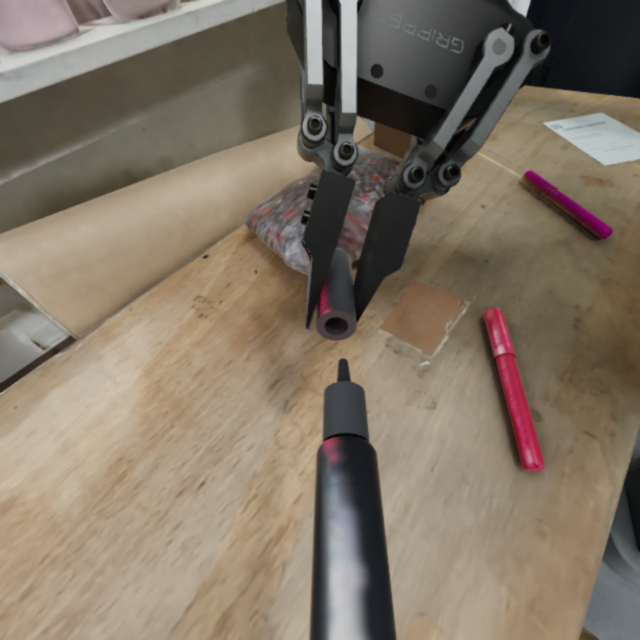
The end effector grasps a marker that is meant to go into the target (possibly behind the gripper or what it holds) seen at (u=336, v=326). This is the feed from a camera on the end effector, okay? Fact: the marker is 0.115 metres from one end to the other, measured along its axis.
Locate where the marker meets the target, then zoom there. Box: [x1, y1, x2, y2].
[200, 240, 450, 490]
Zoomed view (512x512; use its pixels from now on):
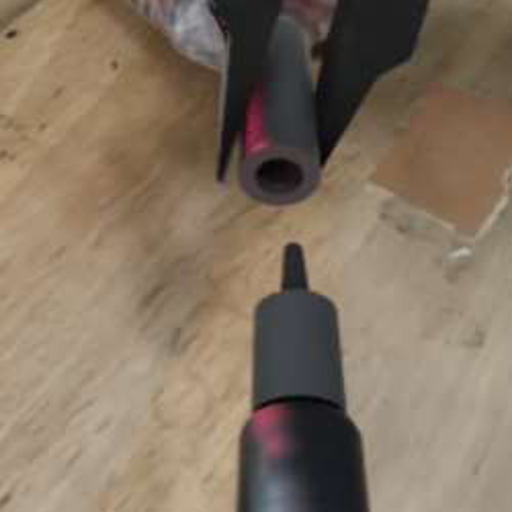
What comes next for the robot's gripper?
Shift the marker 2.1 mm left and 5.8 mm farther from the camera. Then guide it straight in.
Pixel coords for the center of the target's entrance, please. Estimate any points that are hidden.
(279, 176)
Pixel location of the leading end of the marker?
(293, 247)
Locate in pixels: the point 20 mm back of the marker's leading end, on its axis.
(297, 365)
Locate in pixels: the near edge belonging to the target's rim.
(278, 158)
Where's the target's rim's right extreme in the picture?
(303, 176)
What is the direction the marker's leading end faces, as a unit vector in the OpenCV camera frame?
[0.03, -0.66, 0.75]
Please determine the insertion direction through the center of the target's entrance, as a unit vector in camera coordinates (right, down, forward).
[0.03, -0.66, 0.75]
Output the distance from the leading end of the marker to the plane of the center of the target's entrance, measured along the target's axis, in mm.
22.5
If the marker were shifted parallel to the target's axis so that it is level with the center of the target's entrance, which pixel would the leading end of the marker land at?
(289, 152)
